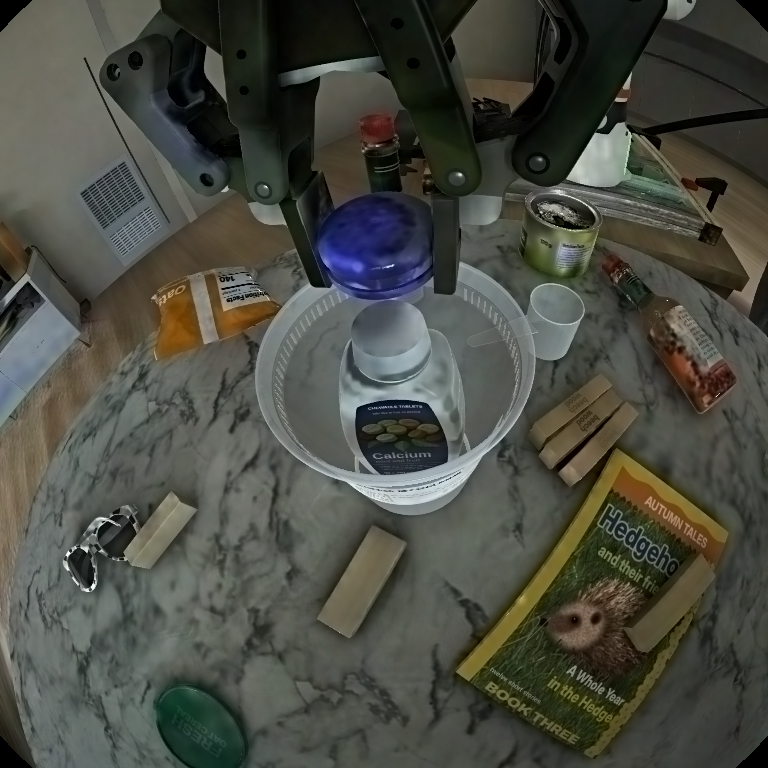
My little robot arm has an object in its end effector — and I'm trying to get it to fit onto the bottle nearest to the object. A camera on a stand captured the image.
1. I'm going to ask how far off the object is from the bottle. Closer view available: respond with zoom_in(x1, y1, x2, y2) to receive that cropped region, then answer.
zoom_in(300, 200, 510, 410)
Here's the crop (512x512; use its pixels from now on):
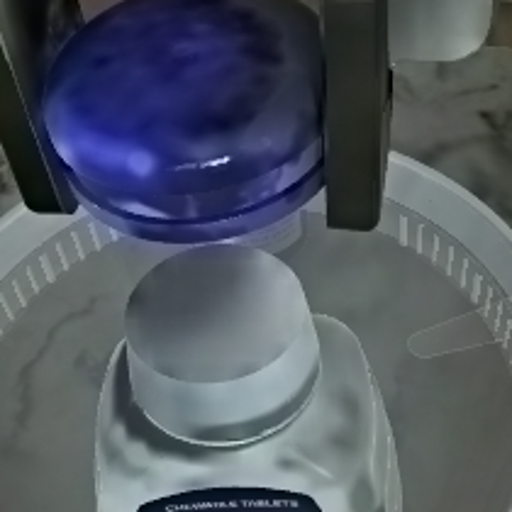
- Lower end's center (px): (204, 136)
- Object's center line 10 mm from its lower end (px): (192, 83)
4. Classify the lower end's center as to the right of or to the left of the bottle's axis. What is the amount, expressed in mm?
3 mm right
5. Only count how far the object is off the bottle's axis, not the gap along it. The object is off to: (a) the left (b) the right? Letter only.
b
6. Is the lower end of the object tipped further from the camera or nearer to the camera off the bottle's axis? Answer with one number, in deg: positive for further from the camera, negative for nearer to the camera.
5
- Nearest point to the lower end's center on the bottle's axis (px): (183, 154)
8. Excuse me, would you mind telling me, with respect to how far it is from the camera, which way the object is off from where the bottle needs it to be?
Too far from the camera
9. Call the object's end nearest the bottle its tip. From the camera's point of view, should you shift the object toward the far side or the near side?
The near side
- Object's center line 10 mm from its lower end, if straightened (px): (193, 78)
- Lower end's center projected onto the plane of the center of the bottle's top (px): (231, 290)
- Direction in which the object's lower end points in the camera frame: [0.16, 0.44, 0.89]
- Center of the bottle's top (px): (213, 308)
